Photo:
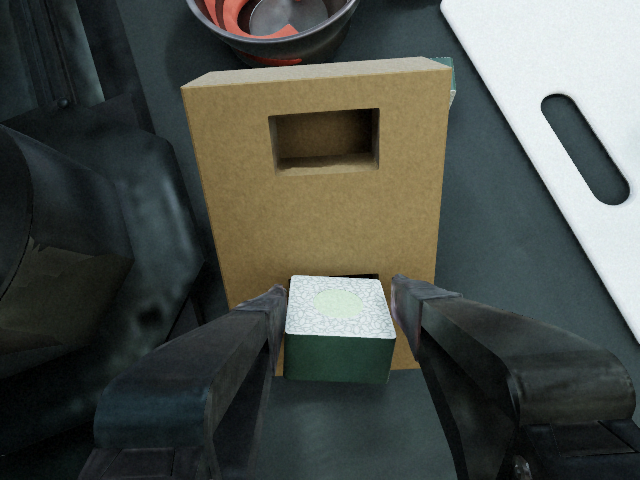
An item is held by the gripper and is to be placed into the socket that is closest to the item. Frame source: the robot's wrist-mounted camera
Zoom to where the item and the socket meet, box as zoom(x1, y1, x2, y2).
zoom(270, 210, 450, 390)
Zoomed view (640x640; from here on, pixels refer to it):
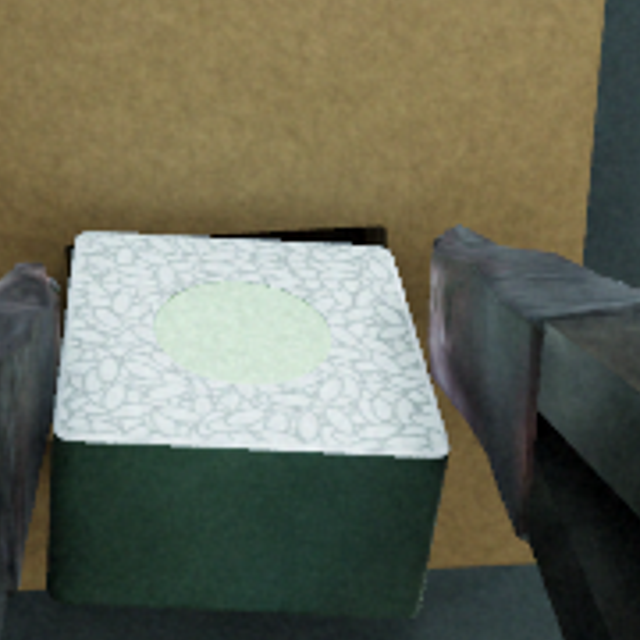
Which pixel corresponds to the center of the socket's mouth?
(229, 310)
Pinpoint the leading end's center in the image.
(226, 312)
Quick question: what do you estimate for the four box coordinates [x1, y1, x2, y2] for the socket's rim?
[64, 224, 386, 389]
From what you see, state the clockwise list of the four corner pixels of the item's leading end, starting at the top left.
(76, 228), (390, 244), (367, 392), (70, 377)
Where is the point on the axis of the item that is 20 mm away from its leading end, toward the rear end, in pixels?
(234, 420)
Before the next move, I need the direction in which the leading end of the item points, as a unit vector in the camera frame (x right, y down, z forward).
[-0.01, -0.44, 0.90]
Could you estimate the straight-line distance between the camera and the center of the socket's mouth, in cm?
17.4 cm
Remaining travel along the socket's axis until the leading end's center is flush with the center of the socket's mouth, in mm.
3 mm
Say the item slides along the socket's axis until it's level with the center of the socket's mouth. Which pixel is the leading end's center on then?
(225, 299)
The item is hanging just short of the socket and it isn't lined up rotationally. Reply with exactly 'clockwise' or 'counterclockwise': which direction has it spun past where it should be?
clockwise
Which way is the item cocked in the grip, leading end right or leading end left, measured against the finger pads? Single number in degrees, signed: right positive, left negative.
0
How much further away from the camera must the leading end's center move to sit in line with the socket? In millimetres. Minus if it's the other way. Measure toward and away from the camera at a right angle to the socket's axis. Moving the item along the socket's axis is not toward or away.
2
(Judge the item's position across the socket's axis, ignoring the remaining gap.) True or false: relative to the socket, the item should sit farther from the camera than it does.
True
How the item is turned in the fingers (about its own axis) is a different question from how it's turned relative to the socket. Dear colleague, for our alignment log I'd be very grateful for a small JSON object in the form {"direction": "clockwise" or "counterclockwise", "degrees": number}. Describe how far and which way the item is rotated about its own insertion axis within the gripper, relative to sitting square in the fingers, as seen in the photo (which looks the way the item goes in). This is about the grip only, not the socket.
{"direction": "clockwise", "degrees": 7}
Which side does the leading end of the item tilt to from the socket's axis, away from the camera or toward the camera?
Away
